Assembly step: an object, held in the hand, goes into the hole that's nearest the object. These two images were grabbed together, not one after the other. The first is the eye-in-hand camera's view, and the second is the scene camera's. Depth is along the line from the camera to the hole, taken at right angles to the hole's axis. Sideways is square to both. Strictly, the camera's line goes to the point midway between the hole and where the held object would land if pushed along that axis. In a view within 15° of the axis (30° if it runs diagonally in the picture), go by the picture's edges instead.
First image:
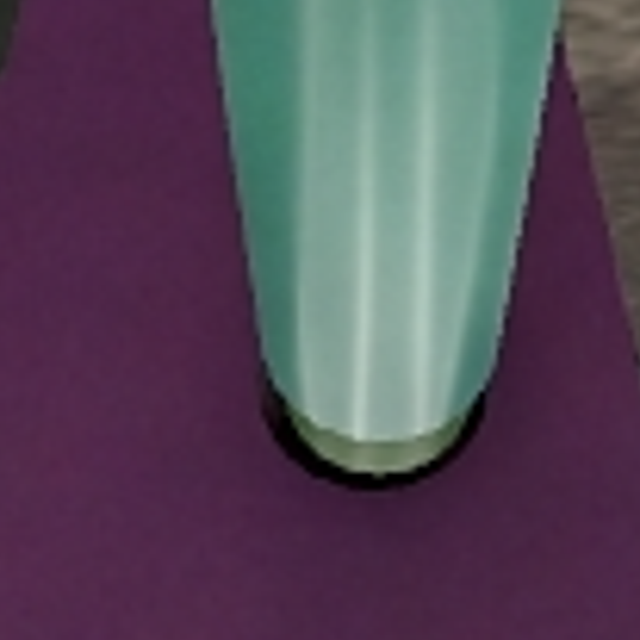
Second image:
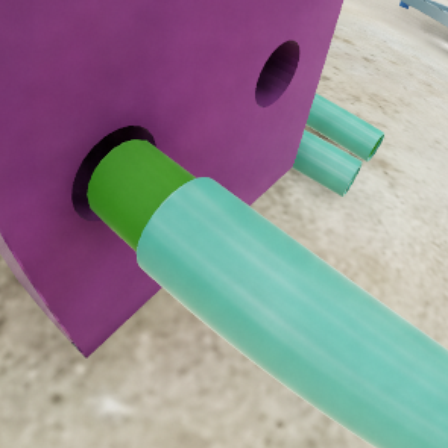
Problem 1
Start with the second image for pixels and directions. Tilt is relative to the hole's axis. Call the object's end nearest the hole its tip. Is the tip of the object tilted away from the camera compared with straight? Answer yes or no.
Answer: no

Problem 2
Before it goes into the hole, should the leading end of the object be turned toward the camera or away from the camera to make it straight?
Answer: away

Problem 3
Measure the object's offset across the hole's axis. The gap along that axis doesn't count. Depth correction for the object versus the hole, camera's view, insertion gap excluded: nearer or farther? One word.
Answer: farther

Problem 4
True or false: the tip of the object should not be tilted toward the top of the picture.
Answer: True
